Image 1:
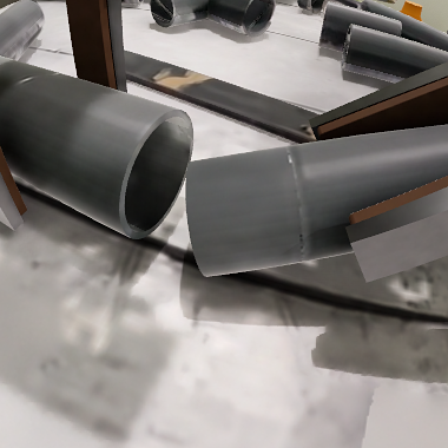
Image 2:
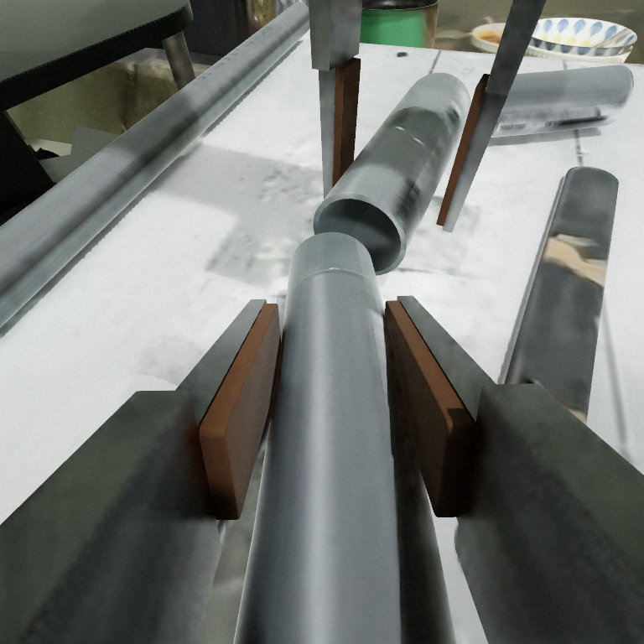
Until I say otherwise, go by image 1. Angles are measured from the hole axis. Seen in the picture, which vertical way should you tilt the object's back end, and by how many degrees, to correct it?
Down, 28.8°
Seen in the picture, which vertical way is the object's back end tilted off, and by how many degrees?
Up, 28.8°
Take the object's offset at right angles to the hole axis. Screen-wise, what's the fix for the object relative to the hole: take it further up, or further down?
Take it further up on the screen.
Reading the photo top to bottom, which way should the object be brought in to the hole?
Toward the top
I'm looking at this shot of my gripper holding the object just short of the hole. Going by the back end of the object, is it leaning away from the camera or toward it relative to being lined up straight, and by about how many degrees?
Away from the camera, 4.3°
